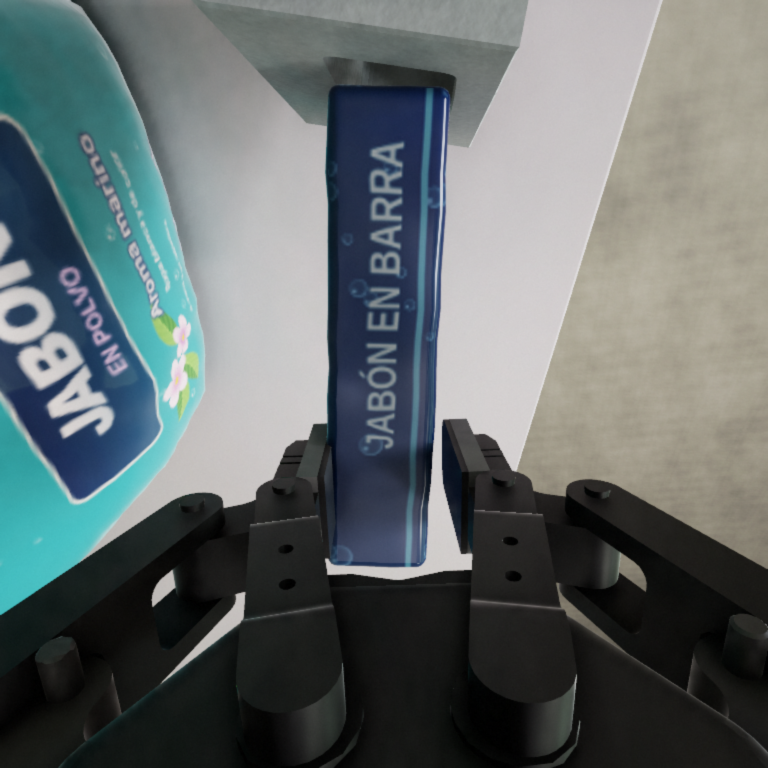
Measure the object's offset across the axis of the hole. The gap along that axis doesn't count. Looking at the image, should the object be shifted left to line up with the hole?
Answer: No

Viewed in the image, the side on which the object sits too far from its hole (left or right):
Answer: Left

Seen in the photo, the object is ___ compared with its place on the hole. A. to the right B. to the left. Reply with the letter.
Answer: B

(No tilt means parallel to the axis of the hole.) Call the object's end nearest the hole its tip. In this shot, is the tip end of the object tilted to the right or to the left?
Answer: It's tilted to the left.
